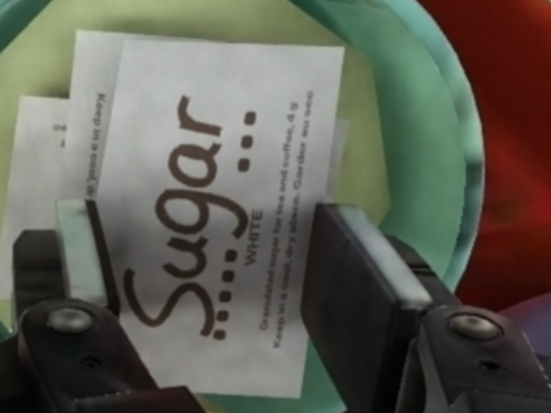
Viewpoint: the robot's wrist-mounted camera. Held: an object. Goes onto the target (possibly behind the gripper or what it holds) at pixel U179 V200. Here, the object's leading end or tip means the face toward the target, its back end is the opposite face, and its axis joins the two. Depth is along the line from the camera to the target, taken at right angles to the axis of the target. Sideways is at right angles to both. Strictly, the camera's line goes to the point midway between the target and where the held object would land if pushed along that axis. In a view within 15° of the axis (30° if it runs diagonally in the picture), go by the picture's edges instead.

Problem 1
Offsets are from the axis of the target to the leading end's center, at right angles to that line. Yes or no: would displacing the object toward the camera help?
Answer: No
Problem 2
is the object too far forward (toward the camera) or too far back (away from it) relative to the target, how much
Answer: too far forward, 1.7 mm
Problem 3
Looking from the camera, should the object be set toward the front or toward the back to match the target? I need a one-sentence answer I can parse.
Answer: It should be set toward the back.
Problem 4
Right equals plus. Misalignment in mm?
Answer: 2.0 mm
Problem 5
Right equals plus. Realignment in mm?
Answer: -2.0 mm
